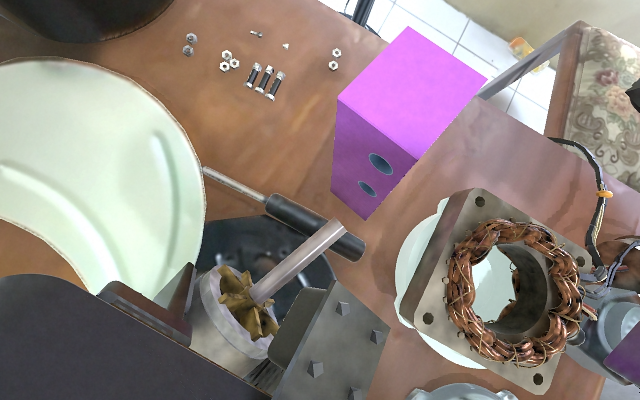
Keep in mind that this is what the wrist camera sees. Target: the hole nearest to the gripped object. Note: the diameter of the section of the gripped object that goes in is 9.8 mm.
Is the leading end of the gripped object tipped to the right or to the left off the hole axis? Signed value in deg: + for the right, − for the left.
8
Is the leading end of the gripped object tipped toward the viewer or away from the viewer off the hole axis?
toward
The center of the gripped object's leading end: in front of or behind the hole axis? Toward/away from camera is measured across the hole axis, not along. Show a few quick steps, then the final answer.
Leading end at (341, 223), hole at (367, 189)
Gap along the axis ≈ 24.8 mm
Pushed straight in, it lands at (371, 189)
Its miss has a component of 3.0 px toward the viewer
Scale that way ≈ 0.6 px/mm
Offset = 3.0 / 0.6 = 5.0 mm
Answer: in front
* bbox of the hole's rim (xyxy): [358, 181, 375, 196]
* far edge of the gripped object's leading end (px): (341, 224)
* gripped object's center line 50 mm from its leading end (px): (266, 287)
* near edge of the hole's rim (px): (369, 186)
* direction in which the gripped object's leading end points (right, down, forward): [0.76, -0.65, 0.01]
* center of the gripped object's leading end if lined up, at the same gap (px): (337, 222)
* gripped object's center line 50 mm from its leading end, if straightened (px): (273, 300)
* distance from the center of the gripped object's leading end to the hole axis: 5.3 mm
